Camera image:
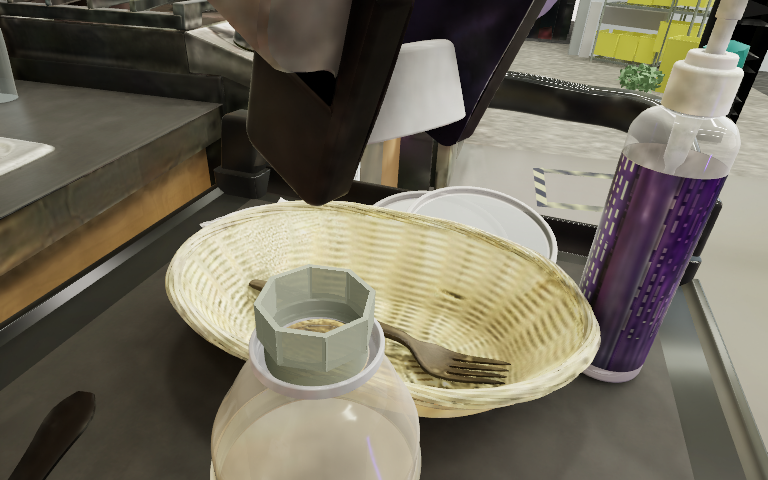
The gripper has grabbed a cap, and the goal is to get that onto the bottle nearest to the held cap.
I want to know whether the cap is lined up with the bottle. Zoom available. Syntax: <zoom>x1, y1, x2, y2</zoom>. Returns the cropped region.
<zoom>90, 20, 490, 420</zoom>
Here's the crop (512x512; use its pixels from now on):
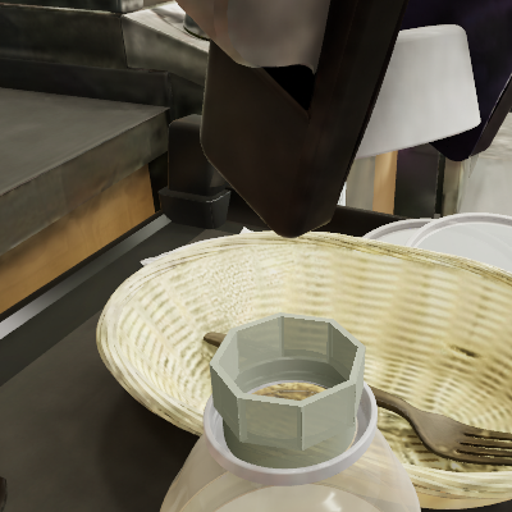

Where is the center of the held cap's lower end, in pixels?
(369, 145)

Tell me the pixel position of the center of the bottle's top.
(289, 354)

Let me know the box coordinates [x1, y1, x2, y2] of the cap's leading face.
[258, 121, 480, 172]

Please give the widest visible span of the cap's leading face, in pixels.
227

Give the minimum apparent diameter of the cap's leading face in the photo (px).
19

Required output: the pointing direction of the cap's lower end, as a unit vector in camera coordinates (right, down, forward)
[0.20, 0.94, 0.29]

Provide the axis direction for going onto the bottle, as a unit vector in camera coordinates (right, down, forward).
[-0.05, 0.85, 0.52]

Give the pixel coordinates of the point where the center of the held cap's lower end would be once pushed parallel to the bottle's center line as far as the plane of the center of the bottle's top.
(359, 356)

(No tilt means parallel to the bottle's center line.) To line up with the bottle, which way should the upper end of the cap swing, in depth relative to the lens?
Toward the lens

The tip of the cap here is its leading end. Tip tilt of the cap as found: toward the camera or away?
As found, the tip is tilted 15° toward the camera.

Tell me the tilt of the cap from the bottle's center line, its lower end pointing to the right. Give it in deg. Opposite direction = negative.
13

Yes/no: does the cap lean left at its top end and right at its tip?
yes

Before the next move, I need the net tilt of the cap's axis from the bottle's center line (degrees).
20
